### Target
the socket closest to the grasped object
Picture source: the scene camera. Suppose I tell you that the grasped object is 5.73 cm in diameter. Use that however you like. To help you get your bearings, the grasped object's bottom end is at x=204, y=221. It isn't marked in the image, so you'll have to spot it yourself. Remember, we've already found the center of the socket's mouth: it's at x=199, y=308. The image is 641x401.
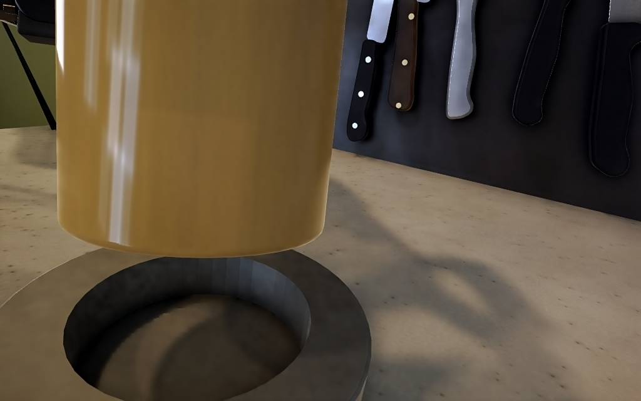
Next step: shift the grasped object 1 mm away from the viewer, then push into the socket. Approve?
Not yet. That move goes the wrong way. Tilt the grasped object's back end 11° toward the viewer, pivoting on its lower end. Move the grasped object 1 mm toward the viewer. Then push it straight in.

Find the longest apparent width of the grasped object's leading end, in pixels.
264

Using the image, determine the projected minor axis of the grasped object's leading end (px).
61

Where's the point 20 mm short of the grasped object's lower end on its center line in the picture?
x=208, y=137

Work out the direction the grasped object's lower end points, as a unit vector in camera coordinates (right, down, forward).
[-0.10, 0.98, 0.16]

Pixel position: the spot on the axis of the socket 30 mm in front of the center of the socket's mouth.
x=204, y=201

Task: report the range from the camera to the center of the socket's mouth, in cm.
10.5 cm

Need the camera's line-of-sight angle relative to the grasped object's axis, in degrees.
77

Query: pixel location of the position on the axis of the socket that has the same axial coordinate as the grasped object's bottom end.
x=203, y=222

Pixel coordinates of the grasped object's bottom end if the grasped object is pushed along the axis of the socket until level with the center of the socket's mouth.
x=200, y=306

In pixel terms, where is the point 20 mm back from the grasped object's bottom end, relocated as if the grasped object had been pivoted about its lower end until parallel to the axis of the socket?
x=207, y=139
